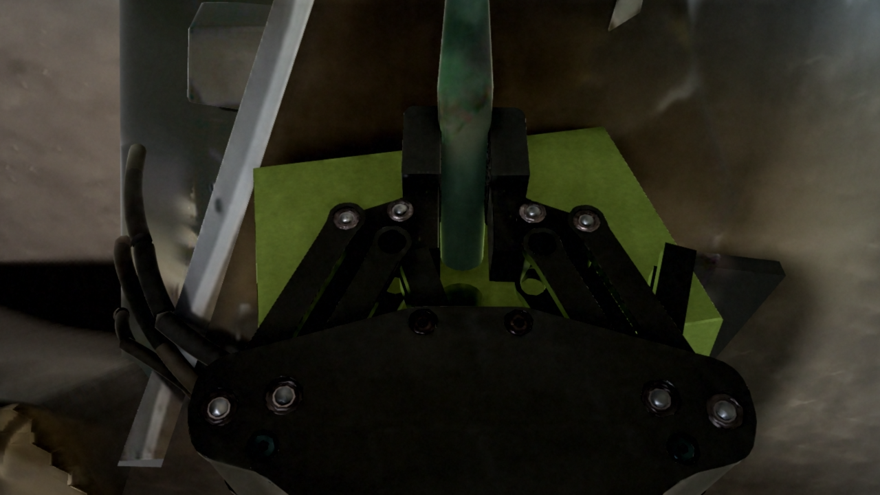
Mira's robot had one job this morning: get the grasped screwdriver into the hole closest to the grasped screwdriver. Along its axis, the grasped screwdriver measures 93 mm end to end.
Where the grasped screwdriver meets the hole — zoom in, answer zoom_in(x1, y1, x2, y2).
zoom_in(270, 120, 530, 380)
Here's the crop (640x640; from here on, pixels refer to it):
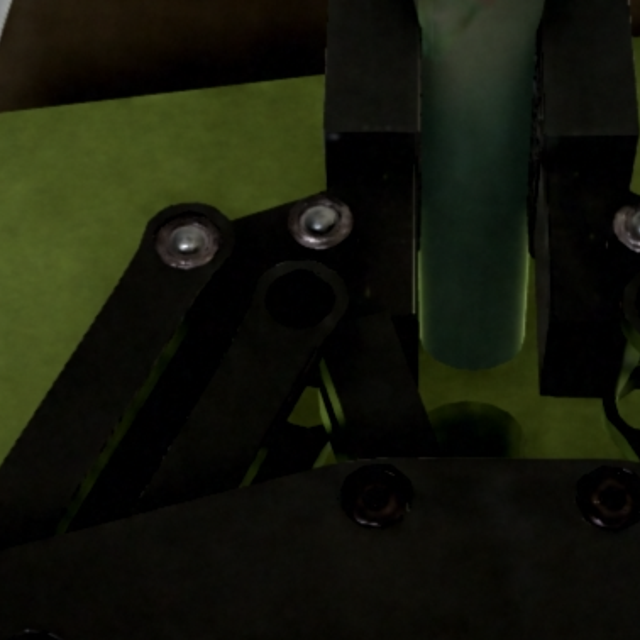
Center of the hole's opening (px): (468, 442)
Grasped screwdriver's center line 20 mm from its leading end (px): (475, 172)
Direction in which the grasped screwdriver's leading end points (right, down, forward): [0.00, 0.78, 0.62]
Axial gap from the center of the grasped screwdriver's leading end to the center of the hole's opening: 13.1 mm
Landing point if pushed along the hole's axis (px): (469, 437)

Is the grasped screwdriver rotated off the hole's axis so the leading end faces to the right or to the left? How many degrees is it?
Right, 0.2°

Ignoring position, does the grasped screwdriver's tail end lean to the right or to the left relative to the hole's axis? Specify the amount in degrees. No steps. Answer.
Left, 0.2°

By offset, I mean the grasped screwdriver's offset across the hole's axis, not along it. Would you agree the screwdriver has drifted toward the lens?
No

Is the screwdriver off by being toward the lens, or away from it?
Away from the lens, 0.7 mm.

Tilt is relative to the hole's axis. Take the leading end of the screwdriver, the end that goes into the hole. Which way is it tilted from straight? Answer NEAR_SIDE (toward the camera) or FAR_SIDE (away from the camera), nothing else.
NEAR_SIDE
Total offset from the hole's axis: 0.7 mm
